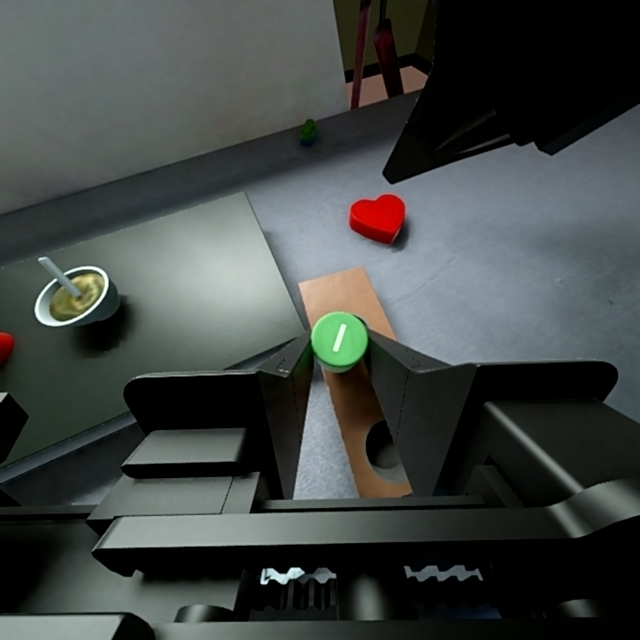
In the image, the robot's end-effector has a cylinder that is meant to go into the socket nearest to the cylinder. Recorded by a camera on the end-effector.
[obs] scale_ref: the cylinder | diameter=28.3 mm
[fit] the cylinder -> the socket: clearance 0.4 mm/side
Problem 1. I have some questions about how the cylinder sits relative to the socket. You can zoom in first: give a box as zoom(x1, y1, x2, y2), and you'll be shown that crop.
zoom(250, 290, 400, 440)
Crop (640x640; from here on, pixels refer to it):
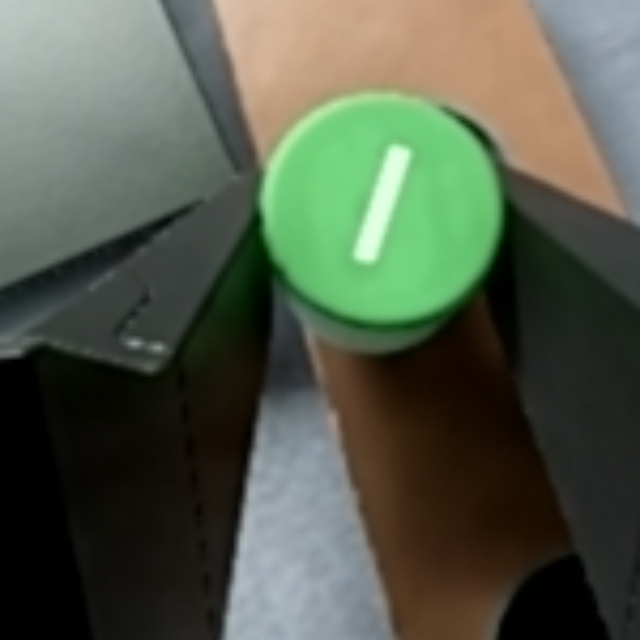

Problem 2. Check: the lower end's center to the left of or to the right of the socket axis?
Left

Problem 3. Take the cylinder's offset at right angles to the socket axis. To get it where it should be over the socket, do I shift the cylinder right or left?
right

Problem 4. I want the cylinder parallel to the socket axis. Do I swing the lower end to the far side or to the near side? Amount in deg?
Near side, 1 deg

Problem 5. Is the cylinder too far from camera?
No

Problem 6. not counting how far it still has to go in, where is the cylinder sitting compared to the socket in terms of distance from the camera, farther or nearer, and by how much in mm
nearer, 15.9 mm
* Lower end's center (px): [370, 254]
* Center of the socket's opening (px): [423, 185]
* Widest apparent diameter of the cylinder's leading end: 193 px
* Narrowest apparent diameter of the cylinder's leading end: 187 px
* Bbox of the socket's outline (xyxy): [335, 105, 512, 273]
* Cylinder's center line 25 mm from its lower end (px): [380, 210]
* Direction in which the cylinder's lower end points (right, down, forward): [0.03, 0.36, 0.93]
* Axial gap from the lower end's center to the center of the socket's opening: 9.0 mm
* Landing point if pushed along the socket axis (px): [367, 267]
